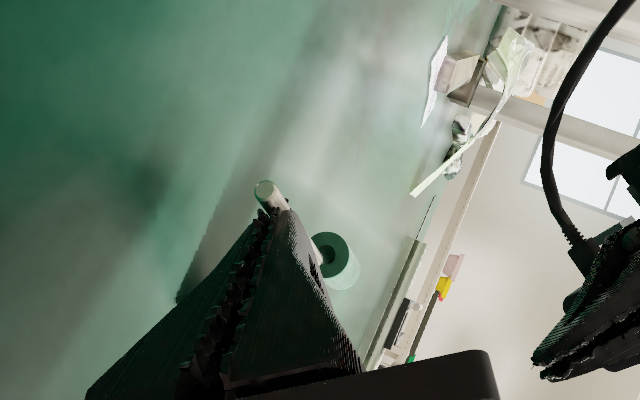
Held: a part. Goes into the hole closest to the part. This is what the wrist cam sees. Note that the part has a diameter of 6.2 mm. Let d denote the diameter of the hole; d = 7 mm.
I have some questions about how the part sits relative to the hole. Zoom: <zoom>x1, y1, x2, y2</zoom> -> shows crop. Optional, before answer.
<zoom>270, 210, 370, 310</zoom>
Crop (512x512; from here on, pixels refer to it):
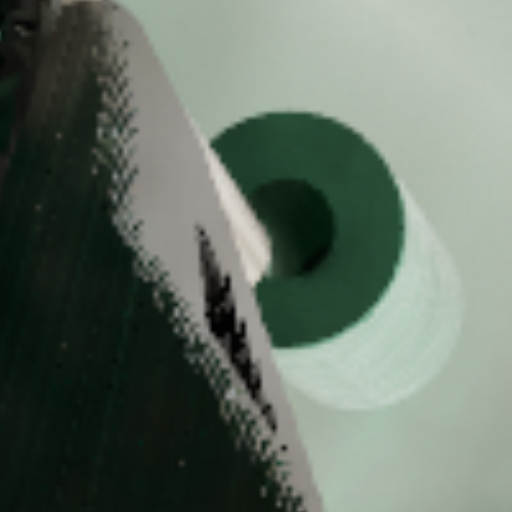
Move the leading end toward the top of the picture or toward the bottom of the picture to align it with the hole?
Up
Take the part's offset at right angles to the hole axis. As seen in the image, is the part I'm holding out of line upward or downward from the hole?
downward
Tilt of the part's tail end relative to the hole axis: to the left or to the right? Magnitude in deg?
Unclear from this view: probably between 32 degrees left and 29 degrees right. A closer look or another angle would help.
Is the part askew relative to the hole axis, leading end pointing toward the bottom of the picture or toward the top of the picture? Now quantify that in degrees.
Can't tell exactly from this view: somewhere between 21 degrees up and 40 degrees down. I'd look again from closer, or from another side.
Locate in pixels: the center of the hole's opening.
(285, 228)
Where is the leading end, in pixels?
(225, 256)
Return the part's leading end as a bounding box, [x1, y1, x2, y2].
[180, 212, 271, 300]
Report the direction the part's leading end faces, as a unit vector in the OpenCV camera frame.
[0.22, 0.41, 0.88]
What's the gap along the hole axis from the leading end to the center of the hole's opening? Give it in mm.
Hard to tell from nearly end-on: probably 0 to 21 mm. A side view would settle it.
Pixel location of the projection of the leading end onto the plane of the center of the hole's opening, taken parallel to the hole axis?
(244, 272)
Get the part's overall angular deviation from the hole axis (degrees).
12 degrees
